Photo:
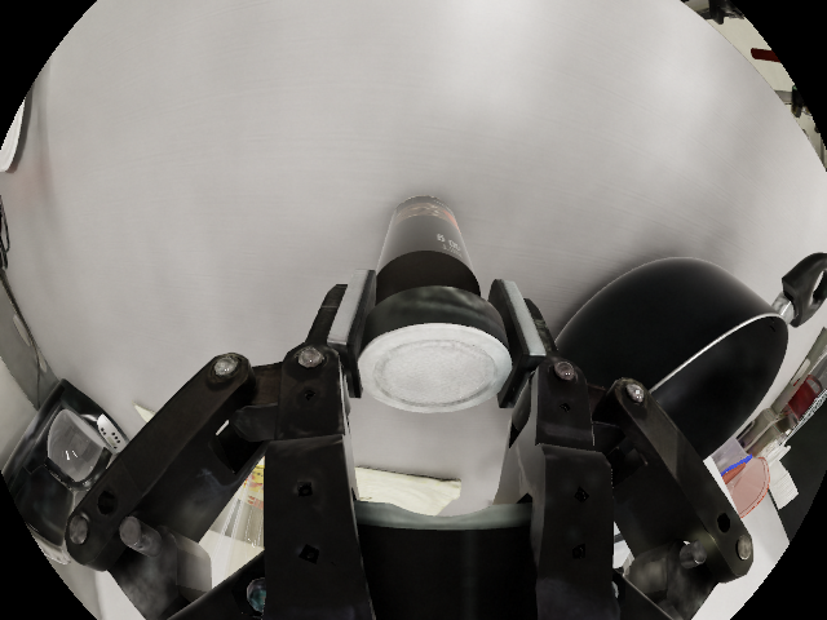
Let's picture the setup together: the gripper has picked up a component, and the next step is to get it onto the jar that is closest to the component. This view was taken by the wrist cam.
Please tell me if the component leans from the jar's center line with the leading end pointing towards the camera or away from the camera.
Towards

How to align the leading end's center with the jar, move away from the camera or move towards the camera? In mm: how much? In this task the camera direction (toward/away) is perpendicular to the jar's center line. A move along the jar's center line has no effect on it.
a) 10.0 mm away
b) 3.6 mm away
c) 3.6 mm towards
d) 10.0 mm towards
b

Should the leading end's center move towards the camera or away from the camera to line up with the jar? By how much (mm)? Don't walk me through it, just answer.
3.6 mm away
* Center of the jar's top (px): (425, 302)
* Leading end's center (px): (433, 340)
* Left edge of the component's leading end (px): (363, 342)
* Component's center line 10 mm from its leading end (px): (434, 370)
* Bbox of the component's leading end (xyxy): [362, 286, 504, 378]
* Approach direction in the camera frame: [0.02, -0.55, 0.83]
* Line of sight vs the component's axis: 51°
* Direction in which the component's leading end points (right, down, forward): [0.02, -0.71, 0.71]

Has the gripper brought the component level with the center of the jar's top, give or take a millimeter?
No
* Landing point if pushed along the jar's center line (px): (430, 293)
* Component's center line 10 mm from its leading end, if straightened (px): (434, 365)
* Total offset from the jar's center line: 4.1 mm
